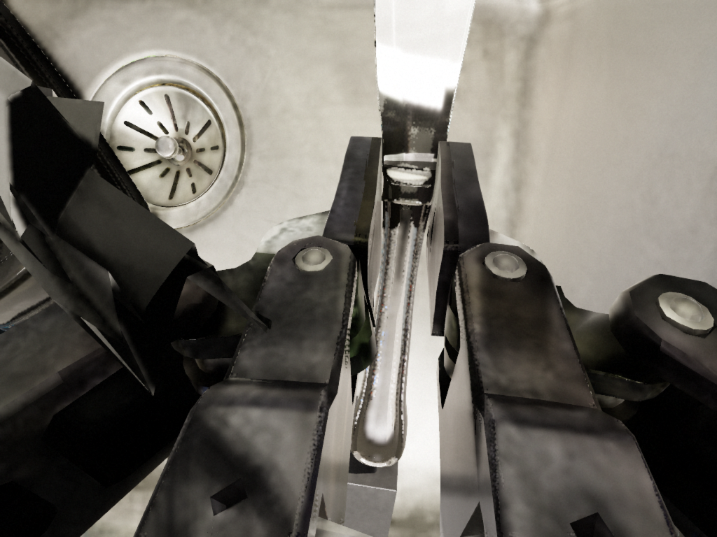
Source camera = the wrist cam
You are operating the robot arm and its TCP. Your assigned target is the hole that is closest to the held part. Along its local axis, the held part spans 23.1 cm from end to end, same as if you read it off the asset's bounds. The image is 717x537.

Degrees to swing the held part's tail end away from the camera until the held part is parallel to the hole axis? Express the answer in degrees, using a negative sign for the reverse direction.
+1
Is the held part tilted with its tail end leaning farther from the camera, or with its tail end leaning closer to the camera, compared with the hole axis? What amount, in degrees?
closer, 1°
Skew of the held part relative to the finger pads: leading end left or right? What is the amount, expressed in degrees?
left, 3°
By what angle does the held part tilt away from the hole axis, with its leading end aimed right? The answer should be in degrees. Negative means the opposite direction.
0
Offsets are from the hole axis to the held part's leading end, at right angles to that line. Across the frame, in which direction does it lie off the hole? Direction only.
right
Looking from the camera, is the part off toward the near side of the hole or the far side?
Near side
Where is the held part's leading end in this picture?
(374, 458)
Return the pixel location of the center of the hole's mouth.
(351, 458)
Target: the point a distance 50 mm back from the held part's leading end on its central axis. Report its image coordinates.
(386, 369)
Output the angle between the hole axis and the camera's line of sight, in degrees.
32°
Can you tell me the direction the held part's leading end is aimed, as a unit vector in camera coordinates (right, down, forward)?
[-0.05, 0.83, 0.55]
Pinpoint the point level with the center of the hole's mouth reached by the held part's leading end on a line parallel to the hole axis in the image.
(371, 487)
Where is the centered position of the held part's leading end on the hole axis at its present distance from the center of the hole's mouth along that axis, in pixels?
(354, 430)
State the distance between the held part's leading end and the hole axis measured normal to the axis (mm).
15 mm
